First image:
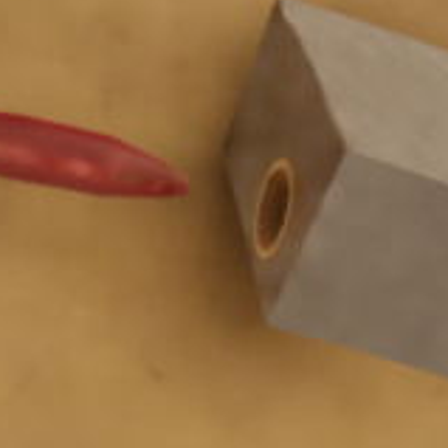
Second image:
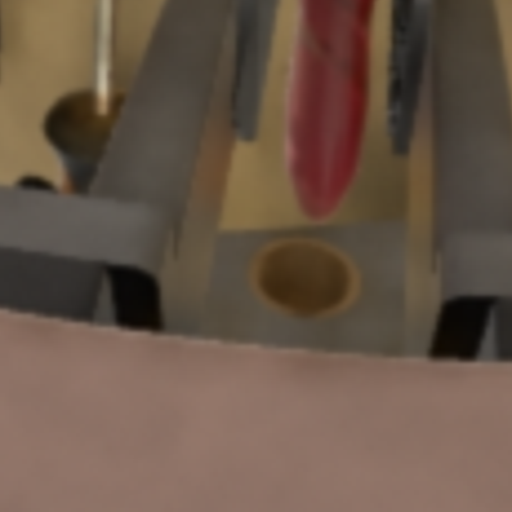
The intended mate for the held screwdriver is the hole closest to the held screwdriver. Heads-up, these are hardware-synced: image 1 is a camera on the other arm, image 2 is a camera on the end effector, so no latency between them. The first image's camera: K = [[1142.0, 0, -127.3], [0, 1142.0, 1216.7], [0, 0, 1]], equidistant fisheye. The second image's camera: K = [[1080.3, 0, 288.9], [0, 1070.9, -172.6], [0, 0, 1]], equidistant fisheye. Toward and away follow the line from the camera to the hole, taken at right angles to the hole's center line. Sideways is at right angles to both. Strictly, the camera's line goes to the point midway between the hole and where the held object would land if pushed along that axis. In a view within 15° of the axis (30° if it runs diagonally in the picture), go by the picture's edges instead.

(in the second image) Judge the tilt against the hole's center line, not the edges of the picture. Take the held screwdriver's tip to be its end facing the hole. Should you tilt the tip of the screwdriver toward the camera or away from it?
toward
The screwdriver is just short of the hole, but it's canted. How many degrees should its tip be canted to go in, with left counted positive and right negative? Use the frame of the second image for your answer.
+3.6°
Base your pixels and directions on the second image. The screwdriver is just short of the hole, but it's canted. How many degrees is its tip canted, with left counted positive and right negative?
-3.6°
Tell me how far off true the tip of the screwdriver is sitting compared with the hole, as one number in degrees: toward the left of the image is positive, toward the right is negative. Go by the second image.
-3.6°
